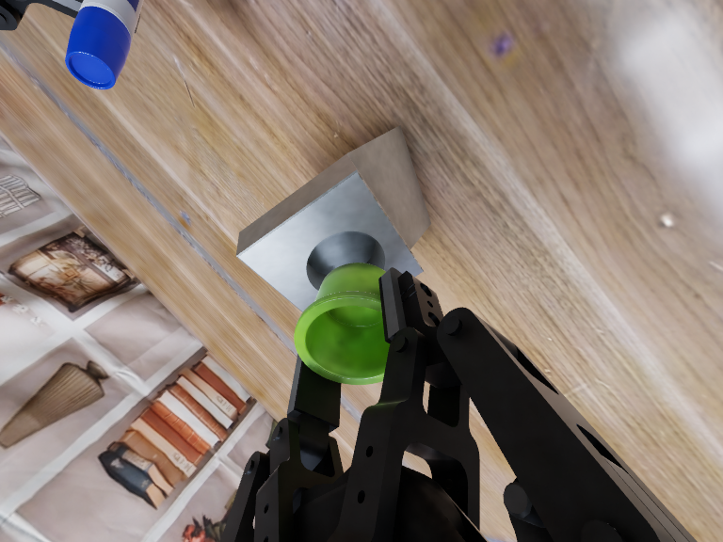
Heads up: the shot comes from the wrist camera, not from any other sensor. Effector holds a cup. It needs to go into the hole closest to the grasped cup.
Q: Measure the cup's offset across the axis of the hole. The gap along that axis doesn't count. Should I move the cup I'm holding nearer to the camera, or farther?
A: I should move it nearer.

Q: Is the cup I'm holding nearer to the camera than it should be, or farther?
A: It's farther than it should be.

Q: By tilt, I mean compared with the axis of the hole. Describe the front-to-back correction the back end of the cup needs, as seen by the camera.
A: Leaning away from the camera

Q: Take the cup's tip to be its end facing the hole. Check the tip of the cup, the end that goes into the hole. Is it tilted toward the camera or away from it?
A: Away from it

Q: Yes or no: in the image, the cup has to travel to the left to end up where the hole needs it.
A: Yes

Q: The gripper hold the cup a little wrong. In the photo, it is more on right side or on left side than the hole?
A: Right side

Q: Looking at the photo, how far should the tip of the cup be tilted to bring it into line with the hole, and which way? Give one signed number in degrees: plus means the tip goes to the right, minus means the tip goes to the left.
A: -14°
